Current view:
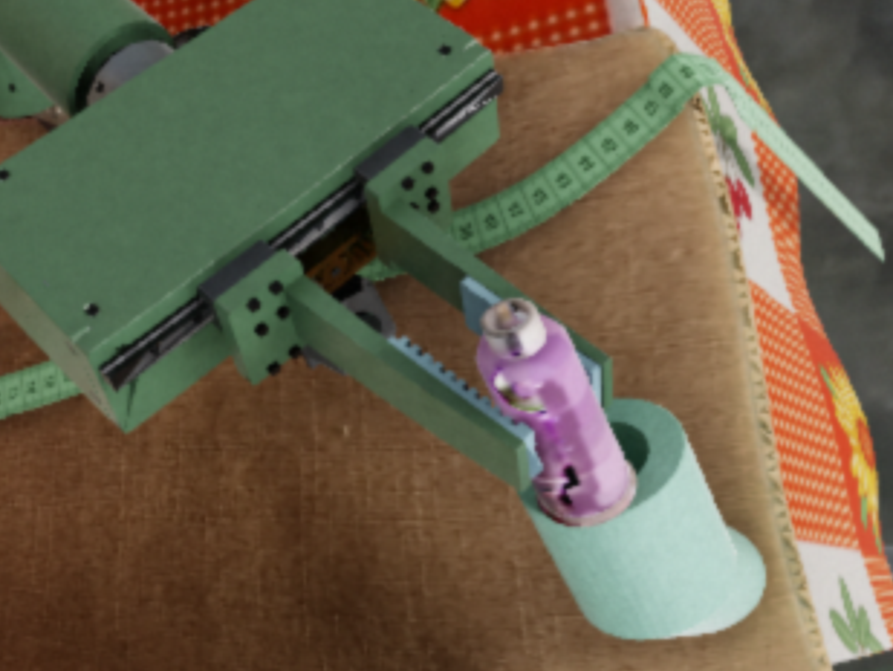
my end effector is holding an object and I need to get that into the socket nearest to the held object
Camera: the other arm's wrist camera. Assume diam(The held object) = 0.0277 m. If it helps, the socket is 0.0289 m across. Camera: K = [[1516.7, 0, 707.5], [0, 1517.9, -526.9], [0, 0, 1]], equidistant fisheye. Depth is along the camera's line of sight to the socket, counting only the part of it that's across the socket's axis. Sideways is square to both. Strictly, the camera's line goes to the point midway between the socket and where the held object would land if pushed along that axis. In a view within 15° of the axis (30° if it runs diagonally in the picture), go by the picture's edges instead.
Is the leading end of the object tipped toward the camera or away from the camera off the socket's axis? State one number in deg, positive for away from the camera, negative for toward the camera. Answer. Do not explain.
2
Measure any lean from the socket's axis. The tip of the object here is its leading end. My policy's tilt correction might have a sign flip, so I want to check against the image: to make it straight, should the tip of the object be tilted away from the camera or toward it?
The tip should be tilted toward the camera.
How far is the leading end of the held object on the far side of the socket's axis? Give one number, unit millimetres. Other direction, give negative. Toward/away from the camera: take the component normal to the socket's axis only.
-12.5
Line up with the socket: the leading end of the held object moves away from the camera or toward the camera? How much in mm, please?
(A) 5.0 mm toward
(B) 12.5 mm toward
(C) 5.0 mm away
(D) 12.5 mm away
D
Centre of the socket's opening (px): (598, 457)
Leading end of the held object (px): (587, 491)
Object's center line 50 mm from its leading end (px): (535, 368)
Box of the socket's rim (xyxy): [548, 421, 649, 494]
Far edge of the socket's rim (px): (583, 426)
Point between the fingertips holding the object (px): (563, 424)
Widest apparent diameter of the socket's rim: 103 px
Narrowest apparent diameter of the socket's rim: 69 px
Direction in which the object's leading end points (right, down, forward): [0.22, 0.96, 0.19]
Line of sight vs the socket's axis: 47°
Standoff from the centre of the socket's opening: 1.4 mm
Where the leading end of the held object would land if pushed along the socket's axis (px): (589, 494)
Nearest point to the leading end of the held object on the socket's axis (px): (597, 454)
